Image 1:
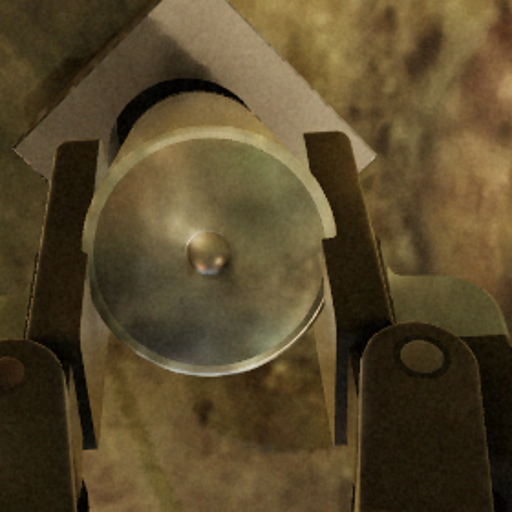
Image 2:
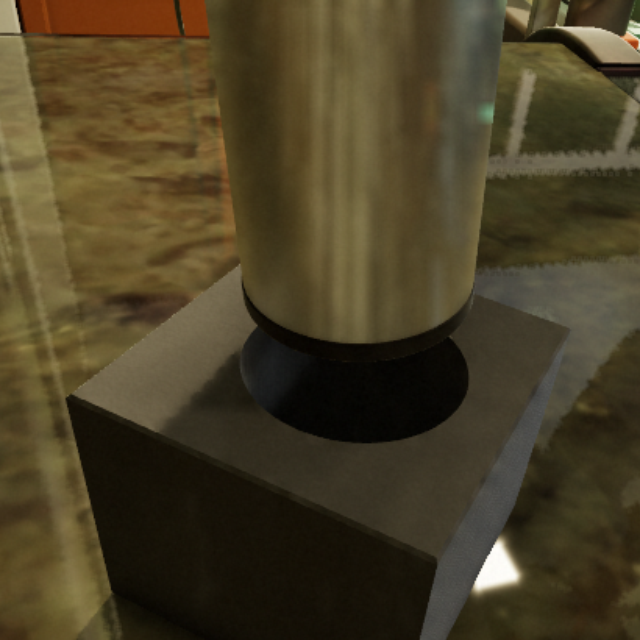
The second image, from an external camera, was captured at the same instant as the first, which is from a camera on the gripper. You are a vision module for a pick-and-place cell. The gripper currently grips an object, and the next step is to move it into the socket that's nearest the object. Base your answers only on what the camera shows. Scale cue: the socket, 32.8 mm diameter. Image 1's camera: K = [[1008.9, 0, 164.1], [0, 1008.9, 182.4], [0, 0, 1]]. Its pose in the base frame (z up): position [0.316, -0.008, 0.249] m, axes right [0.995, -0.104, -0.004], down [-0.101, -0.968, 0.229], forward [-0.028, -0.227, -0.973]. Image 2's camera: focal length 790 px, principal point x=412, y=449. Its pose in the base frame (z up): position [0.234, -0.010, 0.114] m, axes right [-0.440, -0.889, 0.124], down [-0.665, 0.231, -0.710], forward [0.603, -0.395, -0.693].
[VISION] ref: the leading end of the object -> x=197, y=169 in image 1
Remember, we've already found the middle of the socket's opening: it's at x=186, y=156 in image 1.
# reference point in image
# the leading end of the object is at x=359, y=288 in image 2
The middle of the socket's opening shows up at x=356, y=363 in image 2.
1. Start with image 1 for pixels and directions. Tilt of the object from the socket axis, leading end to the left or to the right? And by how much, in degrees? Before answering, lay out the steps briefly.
Leading end at x=197, y=169
50 mm back along its center line: x=202, y=210
If it were straight, that would be at x=207, y=242
The difference has a component of 5.2 px to the left
At about 6.75 px/mm, that's 5.2 / 6.75 = 0.8 mm
Its rear end leans asin(0.8 / 50) = 1° that way, so its leading end points to the right
Final answer: 1 degree right
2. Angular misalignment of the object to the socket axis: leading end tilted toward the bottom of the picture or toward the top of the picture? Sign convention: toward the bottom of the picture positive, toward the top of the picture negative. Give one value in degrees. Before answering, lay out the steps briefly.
Leading end at x=197, y=169
50 mm back along its center line: x=202, y=210
If it were straight, that would be at x=207, y=242
The difference has a component of 31.0 px toward the top of the picture
At about 6.5 px/mm, that's 31.0 / 6.5 = 4.8 mm
Its rear end leans asin(4.8 / 50) = 6° that way, so its leading end points toward the bottom of the picture
Final answer: 6
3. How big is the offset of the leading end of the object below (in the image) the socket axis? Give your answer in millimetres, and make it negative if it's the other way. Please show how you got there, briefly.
Leading end at x=197, y=169, socket at x=186, y=156
Gap along the axis ≈ 11.3 mm
Pushed straight in, it lands at x=196, y=157
Its miss has a component of 0.9 px toward the bottom of the picture
Scale that way ≈ 4.71 px/mm
Offset = 0.9 / 4.71 = 0.2 mm
Final answer: 0.2
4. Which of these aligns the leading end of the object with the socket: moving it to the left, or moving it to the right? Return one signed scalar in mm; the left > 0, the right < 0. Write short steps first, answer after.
Leading end at x=197, y=169, socket at x=186, y=156
Gap along the axis ≈ 11.3 mm
Pushed straight in, it lands at x=196, y=157
Its miss has a component of 10.1 px to the right
Scale that way ≈ 4.81 px/mm
Offset = 10.1 / 4.81 = 2.1 mm
Final answer: 2.1
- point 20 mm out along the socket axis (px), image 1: x=188, y=178
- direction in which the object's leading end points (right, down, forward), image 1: [0.02, -0.14, 0.99]
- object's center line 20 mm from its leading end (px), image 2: x=357, y=147
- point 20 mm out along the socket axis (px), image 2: x=368, y=239
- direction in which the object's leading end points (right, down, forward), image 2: [-0.04, 0.68, 0.73]
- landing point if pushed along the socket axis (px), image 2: x=353, y=354
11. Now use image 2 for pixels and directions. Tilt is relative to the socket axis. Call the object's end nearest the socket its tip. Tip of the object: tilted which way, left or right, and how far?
5° to the right
